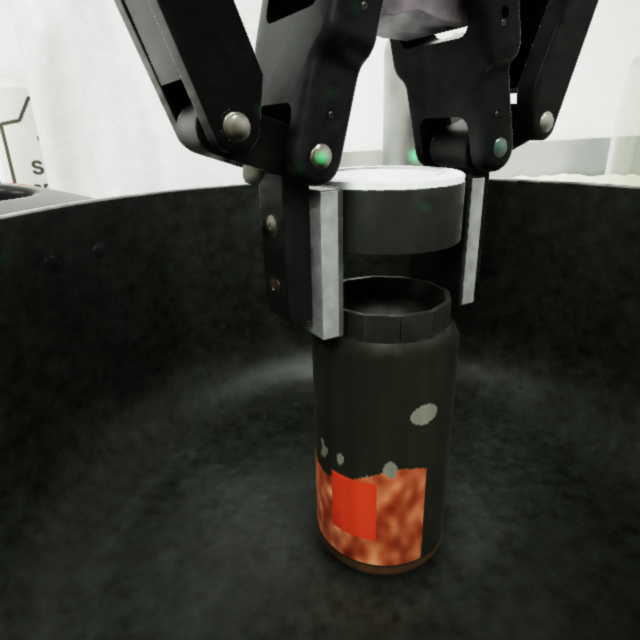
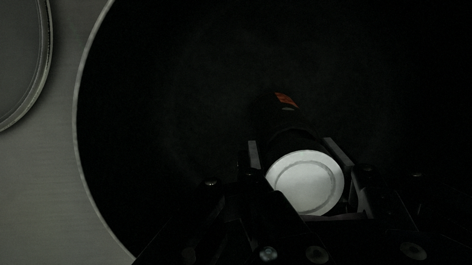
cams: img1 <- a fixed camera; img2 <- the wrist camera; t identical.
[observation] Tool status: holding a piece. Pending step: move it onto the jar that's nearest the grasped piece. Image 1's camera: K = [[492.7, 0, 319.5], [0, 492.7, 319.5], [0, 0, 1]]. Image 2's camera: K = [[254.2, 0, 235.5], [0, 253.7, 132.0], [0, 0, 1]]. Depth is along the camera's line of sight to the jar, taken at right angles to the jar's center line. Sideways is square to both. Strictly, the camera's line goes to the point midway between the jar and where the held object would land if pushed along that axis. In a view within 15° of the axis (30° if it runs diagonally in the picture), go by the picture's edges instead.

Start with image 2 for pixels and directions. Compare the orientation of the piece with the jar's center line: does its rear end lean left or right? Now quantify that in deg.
0°

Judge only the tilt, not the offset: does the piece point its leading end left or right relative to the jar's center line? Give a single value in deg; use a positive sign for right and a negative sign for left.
0

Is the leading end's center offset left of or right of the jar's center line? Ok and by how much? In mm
left, 3.0 mm

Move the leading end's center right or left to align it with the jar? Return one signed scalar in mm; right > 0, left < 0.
3.0

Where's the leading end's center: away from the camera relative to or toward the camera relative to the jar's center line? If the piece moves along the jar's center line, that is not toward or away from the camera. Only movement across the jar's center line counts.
away

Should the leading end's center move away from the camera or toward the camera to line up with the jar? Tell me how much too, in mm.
toward, 3.2 mm
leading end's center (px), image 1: (381, 237)
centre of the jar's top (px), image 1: (385, 293)
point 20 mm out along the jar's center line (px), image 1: (387, 220)
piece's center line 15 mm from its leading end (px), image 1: (382, 179)
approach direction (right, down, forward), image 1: [0.02, 0.93, 0.36]
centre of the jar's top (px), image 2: (292, 153)
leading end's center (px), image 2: (295, 171)
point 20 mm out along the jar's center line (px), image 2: (300, 169)
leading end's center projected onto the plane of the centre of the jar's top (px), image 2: (290, 159)
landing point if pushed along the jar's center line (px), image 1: (380, 289)
